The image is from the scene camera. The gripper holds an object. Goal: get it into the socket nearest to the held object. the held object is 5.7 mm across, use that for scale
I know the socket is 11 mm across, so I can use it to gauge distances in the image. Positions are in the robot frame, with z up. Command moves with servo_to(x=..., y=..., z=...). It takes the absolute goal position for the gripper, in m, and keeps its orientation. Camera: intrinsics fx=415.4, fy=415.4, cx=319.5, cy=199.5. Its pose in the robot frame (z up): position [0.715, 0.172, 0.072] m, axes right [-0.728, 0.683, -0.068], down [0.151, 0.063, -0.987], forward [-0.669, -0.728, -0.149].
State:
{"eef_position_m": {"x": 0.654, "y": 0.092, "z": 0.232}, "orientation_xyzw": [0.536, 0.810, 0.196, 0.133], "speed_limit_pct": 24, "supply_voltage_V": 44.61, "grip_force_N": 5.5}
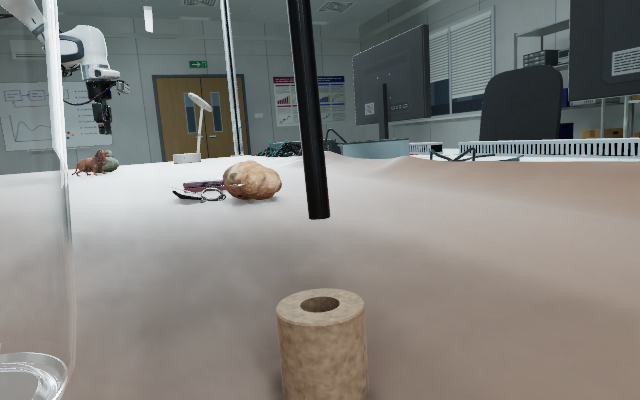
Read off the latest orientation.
[0.536, 0.810, 0.196, 0.133]
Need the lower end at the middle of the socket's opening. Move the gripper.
servo_to(x=0.655, y=0.090, z=0.207)
